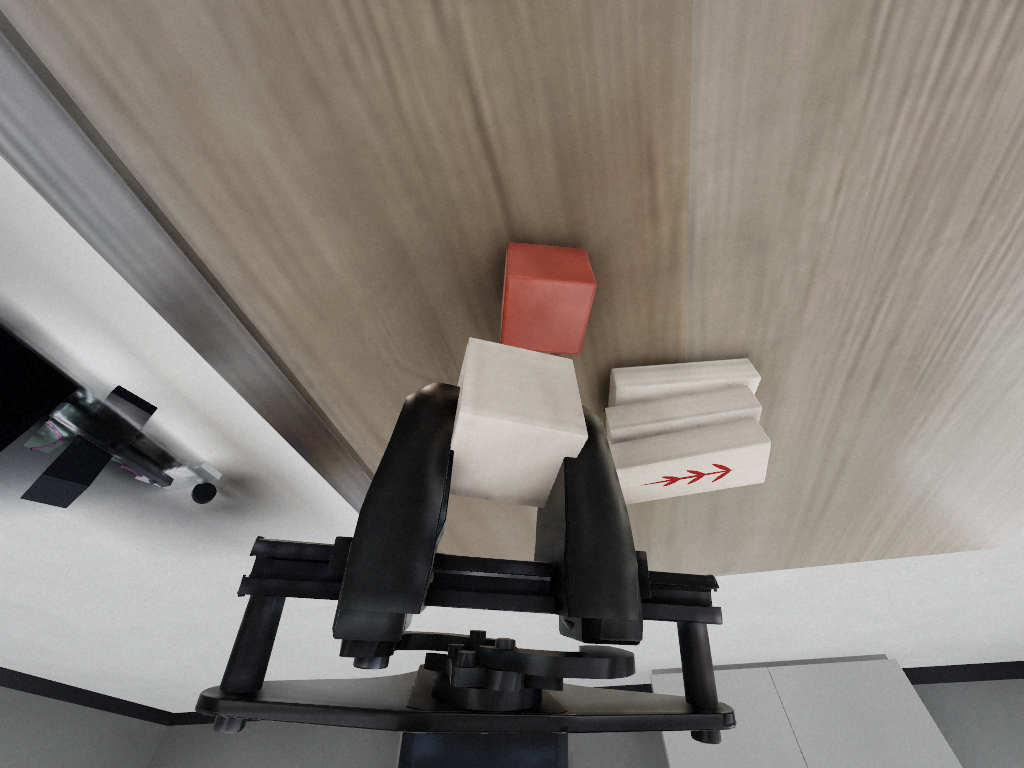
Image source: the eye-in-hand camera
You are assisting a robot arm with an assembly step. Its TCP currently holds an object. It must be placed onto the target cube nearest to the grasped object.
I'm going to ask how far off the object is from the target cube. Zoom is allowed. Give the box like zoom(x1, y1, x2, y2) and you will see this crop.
zoom(360, 220, 650, 510)
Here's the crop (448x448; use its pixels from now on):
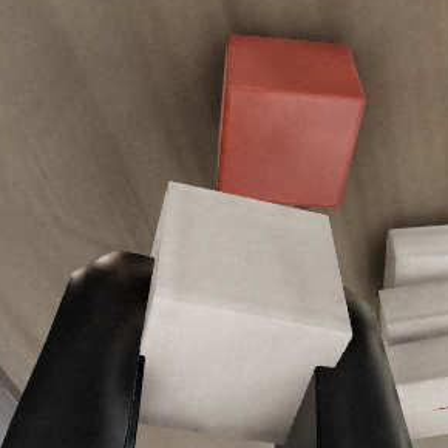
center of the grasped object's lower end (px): (229, 258)
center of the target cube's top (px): (286, 152)
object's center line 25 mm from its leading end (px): (229, 363)
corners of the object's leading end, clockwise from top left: (168, 179), (328, 214), (279, 323), (140, 298)
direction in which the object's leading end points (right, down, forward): [-0.01, -0.64, 0.77]
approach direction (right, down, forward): [0.00, -0.66, 0.75]
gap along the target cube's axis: 30 mm
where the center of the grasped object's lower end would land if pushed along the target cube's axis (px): (230, 169)
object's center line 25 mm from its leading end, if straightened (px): (227, 365)

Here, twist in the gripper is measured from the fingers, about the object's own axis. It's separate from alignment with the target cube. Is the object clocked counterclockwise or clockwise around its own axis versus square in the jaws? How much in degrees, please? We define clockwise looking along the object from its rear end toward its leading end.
clockwise, 5.6°

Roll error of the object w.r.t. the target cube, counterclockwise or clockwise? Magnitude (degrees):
clockwise, 9.9°

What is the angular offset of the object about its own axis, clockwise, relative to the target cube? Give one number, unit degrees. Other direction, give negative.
9.9

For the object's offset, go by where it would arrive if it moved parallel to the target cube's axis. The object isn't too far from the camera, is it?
Yes, it is.

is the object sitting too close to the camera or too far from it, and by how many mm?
too far from the camera, 3 mm
